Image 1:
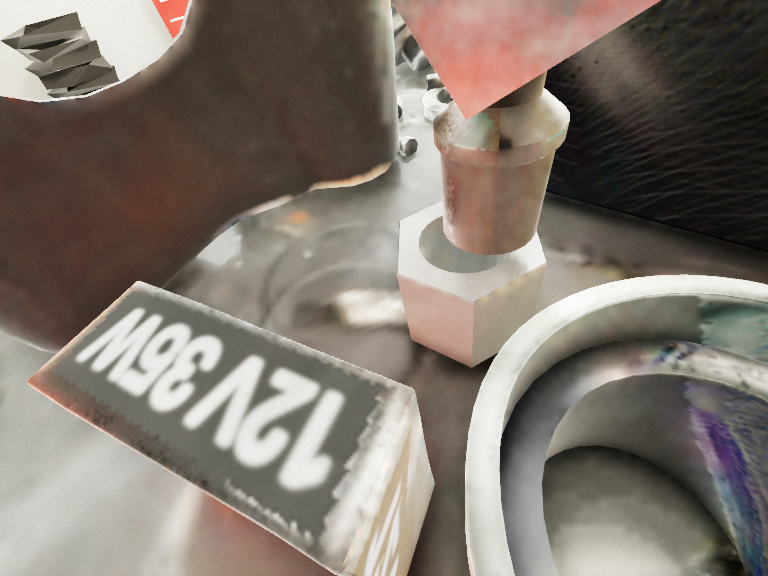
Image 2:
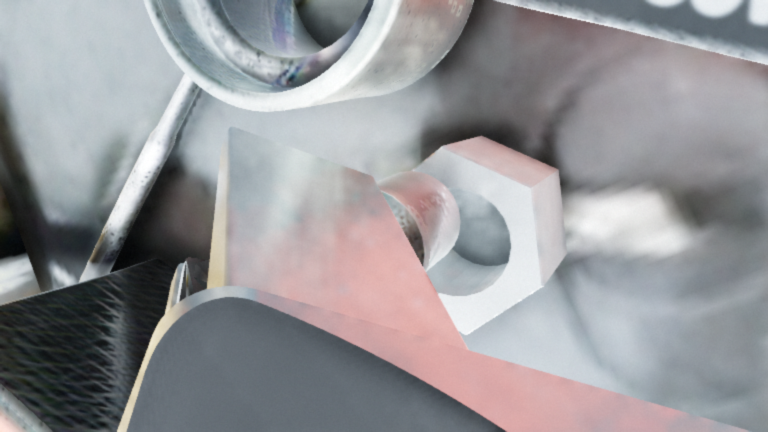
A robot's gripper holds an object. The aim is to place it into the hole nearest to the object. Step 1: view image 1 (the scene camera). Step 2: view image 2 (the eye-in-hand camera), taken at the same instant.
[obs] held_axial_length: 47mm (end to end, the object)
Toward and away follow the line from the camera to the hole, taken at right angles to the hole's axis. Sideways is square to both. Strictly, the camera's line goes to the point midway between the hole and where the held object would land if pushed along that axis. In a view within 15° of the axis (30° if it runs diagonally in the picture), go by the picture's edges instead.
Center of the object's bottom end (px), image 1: (488, 224)
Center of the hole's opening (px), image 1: (465, 239)
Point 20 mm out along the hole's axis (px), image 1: (465, 171)
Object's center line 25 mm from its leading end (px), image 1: (499, 106)
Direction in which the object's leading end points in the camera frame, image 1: [0.15, 0.65, 0.74]
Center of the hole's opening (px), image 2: (453, 242)
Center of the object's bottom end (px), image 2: (412, 218)
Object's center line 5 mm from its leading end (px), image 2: (403, 224)
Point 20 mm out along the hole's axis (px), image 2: (422, 264)
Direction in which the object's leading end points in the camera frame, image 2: [0.40, -0.20, 0.90]
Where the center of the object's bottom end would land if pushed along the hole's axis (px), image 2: (430, 210)
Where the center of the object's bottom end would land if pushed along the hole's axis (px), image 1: (486, 258)

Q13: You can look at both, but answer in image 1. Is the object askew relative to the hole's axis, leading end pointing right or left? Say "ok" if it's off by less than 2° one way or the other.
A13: ok

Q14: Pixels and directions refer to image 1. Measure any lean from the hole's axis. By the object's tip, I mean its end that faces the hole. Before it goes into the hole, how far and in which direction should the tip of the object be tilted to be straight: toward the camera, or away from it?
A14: 1.9° away from the camera

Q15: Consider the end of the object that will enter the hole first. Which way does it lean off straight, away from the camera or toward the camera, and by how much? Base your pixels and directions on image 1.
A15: Toward the camera, 1.9°

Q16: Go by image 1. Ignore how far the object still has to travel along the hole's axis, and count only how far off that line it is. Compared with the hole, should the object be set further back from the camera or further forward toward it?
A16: Further back

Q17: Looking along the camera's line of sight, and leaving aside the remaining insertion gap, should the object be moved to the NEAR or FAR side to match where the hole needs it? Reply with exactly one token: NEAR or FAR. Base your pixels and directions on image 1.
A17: FAR

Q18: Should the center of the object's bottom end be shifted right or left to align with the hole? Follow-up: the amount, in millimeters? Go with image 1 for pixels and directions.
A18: Left, 5 mm

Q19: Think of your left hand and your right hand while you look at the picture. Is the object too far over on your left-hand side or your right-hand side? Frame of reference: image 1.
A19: It's too far over on the right-hand side.

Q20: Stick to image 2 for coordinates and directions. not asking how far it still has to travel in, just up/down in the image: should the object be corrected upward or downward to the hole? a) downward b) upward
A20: a

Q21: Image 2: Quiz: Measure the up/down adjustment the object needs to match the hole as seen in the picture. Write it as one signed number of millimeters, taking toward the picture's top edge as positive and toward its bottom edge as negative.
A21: -8 mm
